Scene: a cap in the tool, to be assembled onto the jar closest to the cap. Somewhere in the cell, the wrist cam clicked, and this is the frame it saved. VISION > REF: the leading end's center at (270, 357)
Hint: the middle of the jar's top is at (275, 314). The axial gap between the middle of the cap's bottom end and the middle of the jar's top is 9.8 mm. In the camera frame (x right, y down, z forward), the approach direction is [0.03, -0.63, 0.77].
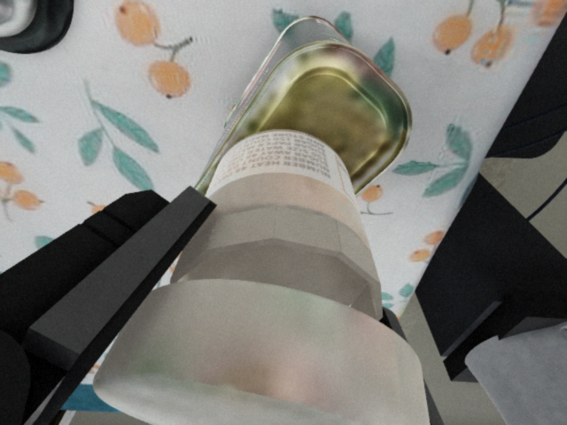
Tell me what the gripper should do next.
Tilt the cap's tail end 8 deg to the right and 4 deg toward the viewer, pivoting on its leading end. Then guide it straight on.

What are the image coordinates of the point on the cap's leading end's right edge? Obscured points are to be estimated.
(410, 386)

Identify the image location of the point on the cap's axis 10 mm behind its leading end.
(258, 417)

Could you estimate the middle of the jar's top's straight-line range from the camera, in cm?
6.7 cm

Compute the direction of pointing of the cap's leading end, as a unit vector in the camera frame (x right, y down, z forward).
[0.17, -0.68, 0.72]

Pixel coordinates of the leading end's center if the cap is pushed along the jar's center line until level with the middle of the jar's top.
(273, 312)
